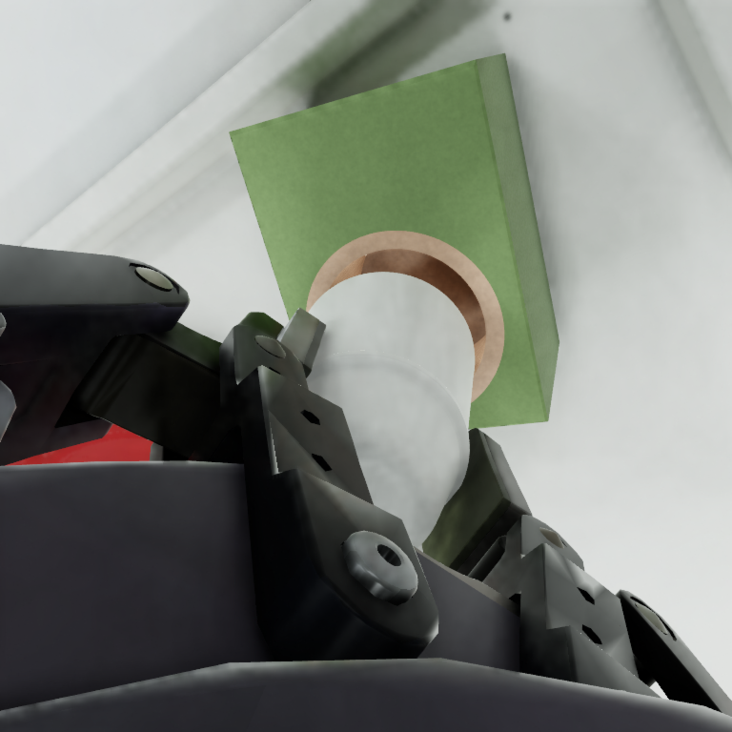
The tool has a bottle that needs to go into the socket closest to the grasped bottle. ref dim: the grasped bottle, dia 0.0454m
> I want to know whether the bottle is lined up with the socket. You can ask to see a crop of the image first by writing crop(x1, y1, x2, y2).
crop(230, 140, 580, 490)
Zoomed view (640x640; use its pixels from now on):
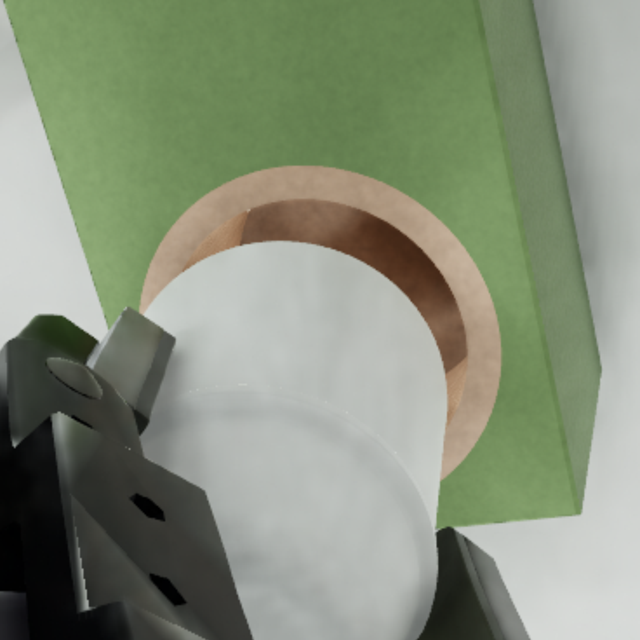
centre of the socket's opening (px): (313, 349)
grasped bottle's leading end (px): (283, 398)
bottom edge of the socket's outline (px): (310, 486)
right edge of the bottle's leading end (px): (446, 407)
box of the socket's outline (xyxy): [168, 199, 467, 486]
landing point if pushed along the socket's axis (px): (313, 352)
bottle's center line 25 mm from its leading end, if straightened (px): (229, 479)

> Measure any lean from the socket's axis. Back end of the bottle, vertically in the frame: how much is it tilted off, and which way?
3°, up

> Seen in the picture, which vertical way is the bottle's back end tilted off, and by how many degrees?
Up, 3°

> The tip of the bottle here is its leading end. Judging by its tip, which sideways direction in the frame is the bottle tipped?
Left

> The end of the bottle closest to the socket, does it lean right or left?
It leans left.
